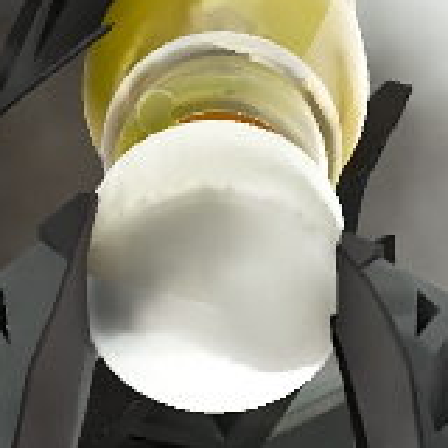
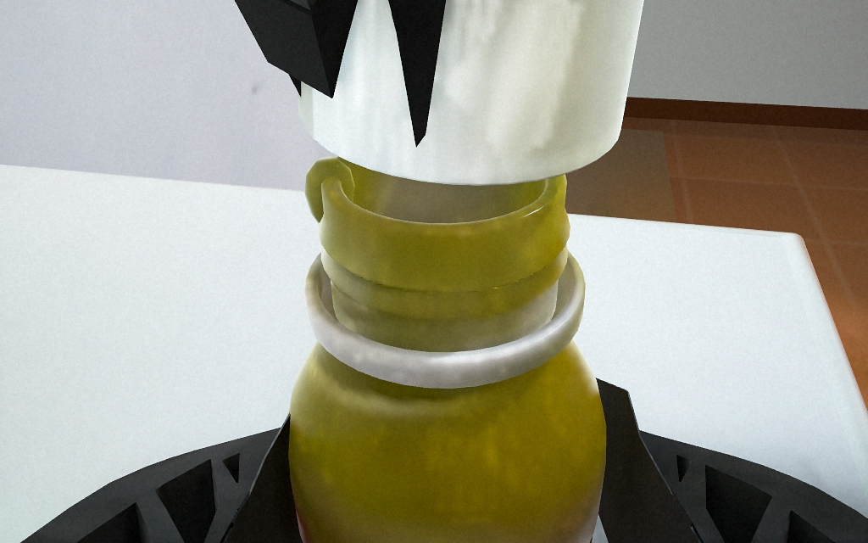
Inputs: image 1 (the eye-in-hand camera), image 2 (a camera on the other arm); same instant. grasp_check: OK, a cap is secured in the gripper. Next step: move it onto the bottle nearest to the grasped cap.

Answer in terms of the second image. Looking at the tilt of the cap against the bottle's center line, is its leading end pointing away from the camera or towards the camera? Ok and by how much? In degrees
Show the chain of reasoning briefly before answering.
Leading end at (459, 112)
10 mm back along its center line: (466, 9)
If it were straight, that would be at (459, 8)
The difference has a component of 0.7 px towards the camera
At about 2.77 px/mm, that's 0.7 / 2.77 = 0.3 mm
Its tail end leans asin(0.3 / 10) = 2° that way, so its leading end points away from the camera
Answer: 2° away
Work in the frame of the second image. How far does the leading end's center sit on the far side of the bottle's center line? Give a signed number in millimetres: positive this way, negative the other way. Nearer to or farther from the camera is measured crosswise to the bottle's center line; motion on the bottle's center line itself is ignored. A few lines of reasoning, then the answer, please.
The second image: leading end at (459, 112), bottle at (434, 168)
The first image: leading end at (215, 235), bottle at (214, 190)
Let g be the gap along the axis, d the offset away from the second image's camera, and s the offset to the right in the second image
s ≈ 2.5 mm
In the second image it looks 5.4 mm out along the axis: 0.91 g + 0.42 d - 0.01 s = 5.4
In the first image it looks 5.5 mm out along the axis: 0.4 g - 0.65 d + 0.65 s = 5.5
Solving: g = 6.8 mm, d = -1.8 mm
Answer: -1.8
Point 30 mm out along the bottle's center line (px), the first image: (207, 300)
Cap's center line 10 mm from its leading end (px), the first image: (215, 276)
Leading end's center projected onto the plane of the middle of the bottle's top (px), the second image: (458, 175)
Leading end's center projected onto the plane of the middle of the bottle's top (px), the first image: (217, 212)
